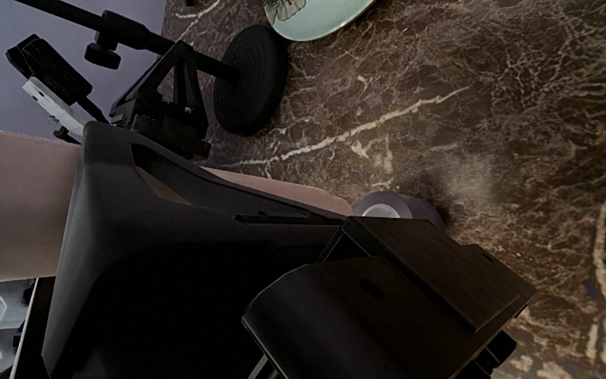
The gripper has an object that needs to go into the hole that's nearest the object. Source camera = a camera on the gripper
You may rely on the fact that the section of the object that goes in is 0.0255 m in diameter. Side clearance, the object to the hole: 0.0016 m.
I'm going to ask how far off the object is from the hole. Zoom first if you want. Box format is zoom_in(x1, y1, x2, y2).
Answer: zoom_in(310, 160, 430, 280)
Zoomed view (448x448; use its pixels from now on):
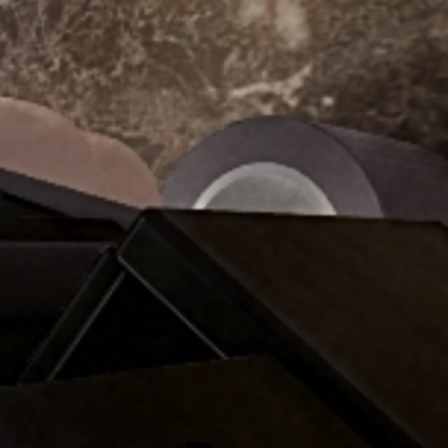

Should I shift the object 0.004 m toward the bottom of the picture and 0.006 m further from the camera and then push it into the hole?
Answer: Not yet. That move goes the wrong way. Tilt the object's back end 3 deg toward the top of the picture and 13 deg further from the camera, pivoting on its leading end. Move the object 0.004 m toward the bottom of the picture and 0.006 m nearer to the camera. Then slide it straight in.
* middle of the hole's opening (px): x=257, y=265
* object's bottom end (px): x=89, y=219
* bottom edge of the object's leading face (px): x=82, y=306
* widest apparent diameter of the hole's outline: 184 px
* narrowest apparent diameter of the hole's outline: 149 px
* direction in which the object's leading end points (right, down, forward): [0.57, 0.08, 0.81]
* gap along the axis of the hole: 0.033 m
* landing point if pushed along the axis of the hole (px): x=227, y=237
